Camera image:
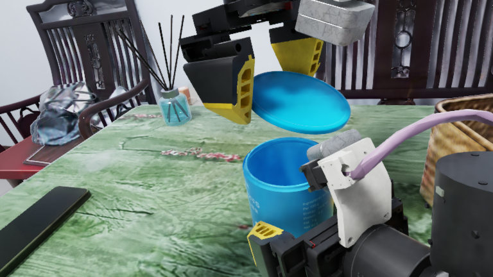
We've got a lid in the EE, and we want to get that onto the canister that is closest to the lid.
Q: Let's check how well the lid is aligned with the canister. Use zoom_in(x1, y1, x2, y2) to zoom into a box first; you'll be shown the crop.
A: zoom_in(180, 20, 390, 230)
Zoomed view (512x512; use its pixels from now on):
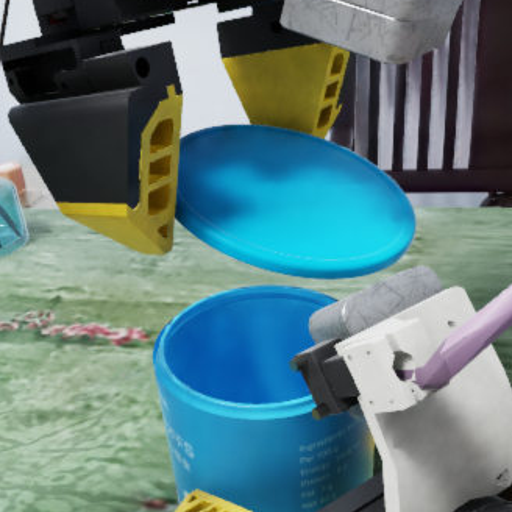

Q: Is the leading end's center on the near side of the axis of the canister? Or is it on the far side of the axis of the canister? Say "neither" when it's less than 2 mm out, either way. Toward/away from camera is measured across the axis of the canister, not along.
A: far side

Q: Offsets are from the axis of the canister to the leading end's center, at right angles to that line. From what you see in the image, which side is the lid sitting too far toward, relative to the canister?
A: The right

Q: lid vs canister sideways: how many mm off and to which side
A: 13.3 mm, right

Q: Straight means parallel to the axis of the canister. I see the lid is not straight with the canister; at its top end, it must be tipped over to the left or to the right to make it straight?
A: It must be tipped to the left.

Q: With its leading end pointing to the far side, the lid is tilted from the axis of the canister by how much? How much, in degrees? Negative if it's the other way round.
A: 8

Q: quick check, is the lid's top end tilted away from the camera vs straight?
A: no
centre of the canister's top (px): (260, 337)
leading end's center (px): (284, 196)
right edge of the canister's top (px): (368, 332)
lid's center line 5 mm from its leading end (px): (287, 185)
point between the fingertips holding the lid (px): (230, 210)
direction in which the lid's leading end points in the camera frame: [-0.15, 0.75, 0.64]
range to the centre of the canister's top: 28.9 cm
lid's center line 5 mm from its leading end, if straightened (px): (283, 184)
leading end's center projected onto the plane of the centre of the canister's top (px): (291, 327)
